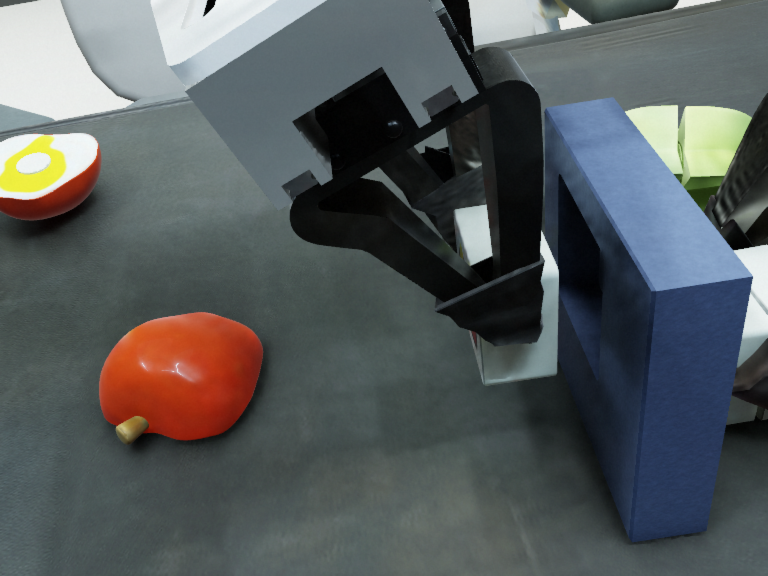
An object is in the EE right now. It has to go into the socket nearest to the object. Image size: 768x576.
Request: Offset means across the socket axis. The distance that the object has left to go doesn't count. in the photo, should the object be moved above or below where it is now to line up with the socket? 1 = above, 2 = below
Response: 1

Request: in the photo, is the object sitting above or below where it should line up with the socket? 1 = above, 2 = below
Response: 2

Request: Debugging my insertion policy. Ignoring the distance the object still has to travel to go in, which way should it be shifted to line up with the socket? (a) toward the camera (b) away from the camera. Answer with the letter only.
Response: a
